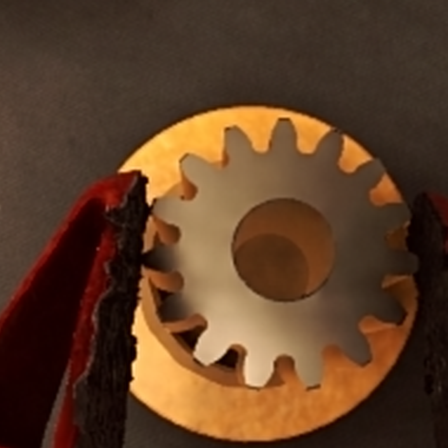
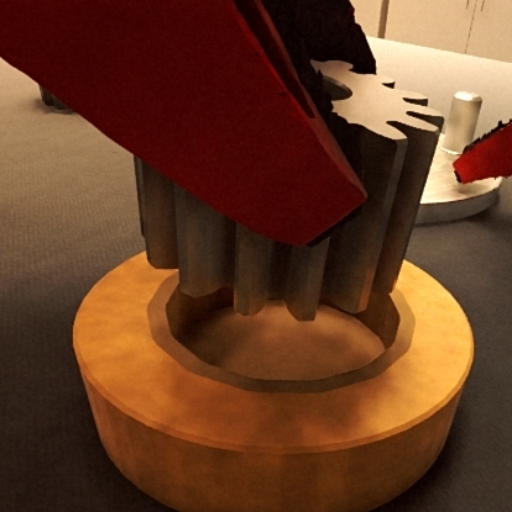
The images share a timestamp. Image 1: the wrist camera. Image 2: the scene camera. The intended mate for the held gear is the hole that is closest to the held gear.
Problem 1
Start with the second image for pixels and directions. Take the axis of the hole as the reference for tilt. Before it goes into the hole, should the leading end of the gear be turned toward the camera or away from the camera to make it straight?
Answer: toward

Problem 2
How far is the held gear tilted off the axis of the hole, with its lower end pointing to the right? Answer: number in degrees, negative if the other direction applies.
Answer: -4

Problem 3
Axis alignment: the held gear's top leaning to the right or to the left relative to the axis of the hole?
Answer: Right

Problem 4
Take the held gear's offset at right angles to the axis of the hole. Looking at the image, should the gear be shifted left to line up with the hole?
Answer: No

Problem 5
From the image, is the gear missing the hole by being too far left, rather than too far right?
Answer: Yes

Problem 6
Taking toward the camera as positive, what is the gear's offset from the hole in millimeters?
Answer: 3 mm

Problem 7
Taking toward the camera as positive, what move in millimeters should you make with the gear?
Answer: -3 mm
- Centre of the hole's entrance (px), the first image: (252, 270)
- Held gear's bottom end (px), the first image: (269, 273)
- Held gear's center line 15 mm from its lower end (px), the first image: (277, 260)
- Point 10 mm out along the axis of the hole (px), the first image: (252, 266)
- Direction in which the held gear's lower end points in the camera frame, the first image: [-0.06, 0.31, 0.95]
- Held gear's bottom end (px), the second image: (278, 244)
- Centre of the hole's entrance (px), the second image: (287, 306)
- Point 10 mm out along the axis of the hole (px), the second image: (289, 258)
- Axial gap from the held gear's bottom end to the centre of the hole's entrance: 14 mm
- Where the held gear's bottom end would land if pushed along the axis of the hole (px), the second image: (277, 314)
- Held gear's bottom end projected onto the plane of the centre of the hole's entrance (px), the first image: (266, 278)

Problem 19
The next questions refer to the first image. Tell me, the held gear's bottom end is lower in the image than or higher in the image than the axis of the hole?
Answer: Lower

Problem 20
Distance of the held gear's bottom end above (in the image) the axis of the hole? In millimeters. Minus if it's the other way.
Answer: -2
